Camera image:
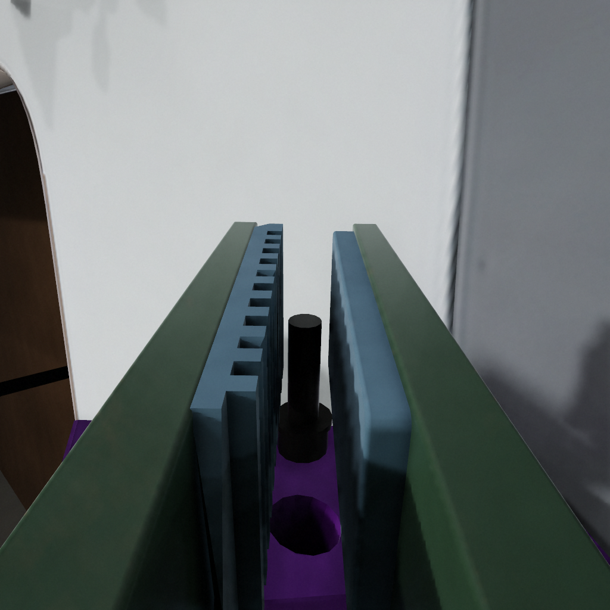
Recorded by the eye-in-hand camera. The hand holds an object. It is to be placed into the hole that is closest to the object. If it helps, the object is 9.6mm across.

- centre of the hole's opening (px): (304, 523)
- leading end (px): (302, 446)
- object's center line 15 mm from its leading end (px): (304, 367)
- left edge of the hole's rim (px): (268, 512)
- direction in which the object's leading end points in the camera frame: [-0.02, 0.92, 0.40]
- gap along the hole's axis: 13.8 mm
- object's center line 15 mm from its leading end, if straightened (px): (321, 369)
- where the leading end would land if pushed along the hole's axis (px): (287, 508)

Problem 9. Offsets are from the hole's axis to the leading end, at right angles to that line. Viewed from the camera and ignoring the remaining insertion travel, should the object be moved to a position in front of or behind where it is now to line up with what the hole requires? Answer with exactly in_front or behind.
in_front

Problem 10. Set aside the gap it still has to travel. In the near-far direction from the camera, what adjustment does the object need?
Move it nearer the camera.
